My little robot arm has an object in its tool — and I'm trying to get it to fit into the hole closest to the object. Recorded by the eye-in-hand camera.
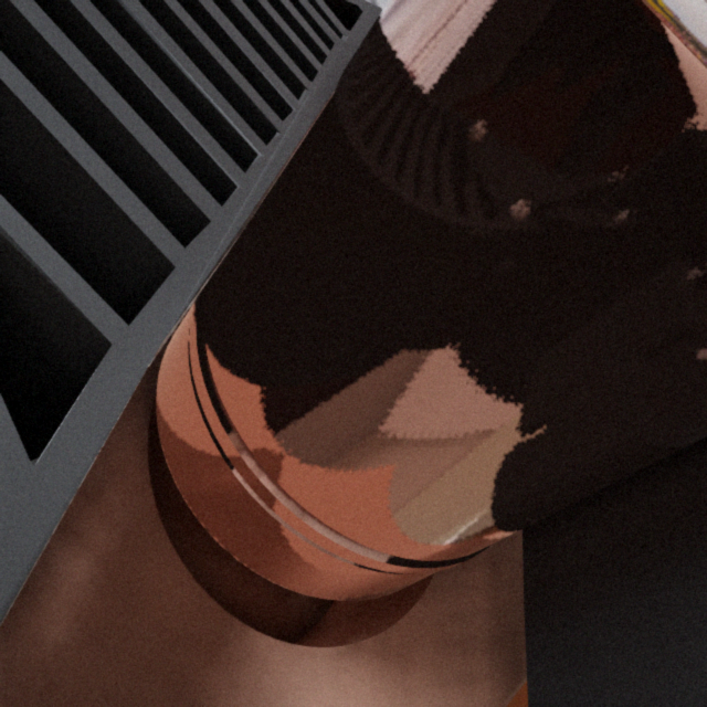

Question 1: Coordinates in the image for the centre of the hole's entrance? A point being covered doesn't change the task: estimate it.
(319,457)

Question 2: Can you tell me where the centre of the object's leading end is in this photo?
(318,430)

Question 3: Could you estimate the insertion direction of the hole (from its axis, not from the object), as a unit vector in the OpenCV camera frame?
[-0.57, 0.42, 0.71]

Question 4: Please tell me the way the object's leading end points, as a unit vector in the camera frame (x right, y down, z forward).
[-0.54, 0.54, 0.64]

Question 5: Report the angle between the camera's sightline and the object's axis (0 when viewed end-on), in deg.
43

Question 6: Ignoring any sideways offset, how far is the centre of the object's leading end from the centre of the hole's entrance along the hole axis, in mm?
2.9 mm

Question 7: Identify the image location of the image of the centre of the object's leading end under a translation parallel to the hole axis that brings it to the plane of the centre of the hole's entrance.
(306,437)

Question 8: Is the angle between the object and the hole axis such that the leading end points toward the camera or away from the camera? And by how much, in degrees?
4° toward

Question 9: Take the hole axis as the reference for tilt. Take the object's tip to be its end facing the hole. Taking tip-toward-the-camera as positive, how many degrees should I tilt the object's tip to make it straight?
-4 degrees

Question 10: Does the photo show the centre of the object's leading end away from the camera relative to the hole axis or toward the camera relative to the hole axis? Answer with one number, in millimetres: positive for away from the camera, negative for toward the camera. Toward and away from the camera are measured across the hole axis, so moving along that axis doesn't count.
-0.2

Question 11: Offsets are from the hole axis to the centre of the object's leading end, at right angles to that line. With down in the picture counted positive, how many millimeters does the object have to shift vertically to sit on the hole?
3.0 mm

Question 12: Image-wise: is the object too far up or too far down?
Too far up

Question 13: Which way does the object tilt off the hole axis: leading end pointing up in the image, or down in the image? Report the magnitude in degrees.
7° down

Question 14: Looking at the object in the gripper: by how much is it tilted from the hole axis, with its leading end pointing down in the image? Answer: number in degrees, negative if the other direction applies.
+7
